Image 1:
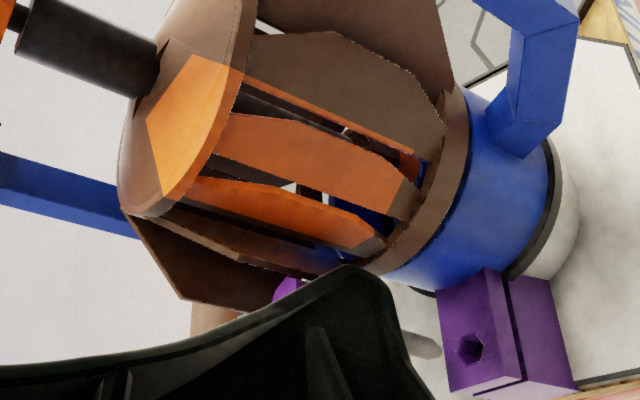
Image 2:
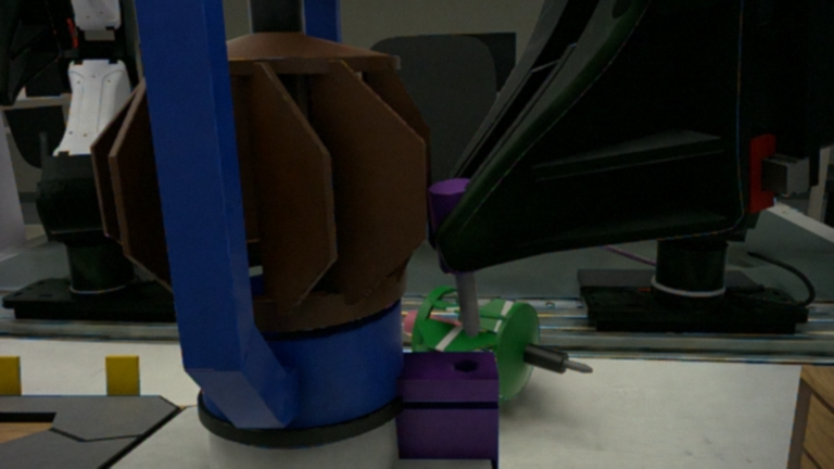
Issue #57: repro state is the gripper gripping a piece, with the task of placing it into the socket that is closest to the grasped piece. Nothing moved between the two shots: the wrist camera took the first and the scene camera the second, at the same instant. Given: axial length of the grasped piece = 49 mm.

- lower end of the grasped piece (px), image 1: (439,352)
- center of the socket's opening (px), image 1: (470,349)
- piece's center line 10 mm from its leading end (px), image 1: (410,343)
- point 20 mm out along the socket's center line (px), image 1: (419,337)
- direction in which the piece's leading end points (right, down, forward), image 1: [0.85, 0.33, 0.40]
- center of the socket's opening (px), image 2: (465,364)
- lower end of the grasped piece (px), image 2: (472,335)
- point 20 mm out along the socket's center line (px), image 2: (465,306)
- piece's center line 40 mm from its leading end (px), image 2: (456,215)
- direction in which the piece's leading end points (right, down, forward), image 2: [0.14, 0.93, 0.34]
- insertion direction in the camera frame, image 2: [0.02, 0.97, 0.26]
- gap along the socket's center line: 11.1 mm
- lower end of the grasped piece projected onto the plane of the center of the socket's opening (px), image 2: (472,367)
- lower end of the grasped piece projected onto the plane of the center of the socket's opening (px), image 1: (466,358)
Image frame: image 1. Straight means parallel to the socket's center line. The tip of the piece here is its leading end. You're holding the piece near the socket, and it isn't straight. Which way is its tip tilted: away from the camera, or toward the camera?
toward
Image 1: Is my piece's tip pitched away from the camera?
No.
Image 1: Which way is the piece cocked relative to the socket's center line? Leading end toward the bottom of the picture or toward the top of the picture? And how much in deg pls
down, 4°
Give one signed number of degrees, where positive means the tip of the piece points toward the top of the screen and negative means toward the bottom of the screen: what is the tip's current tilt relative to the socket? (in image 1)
-4
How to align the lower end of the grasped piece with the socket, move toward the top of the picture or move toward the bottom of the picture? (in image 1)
up
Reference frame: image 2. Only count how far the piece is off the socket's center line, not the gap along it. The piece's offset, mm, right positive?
2.2 mm
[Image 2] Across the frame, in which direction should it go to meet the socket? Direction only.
left
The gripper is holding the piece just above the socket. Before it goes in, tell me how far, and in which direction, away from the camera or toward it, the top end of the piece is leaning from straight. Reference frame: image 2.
6 degrees, toward the camera
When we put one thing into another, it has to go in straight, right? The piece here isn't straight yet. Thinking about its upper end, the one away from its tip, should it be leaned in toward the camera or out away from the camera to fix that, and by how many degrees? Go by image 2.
Out away from the camera, 6 degrees.
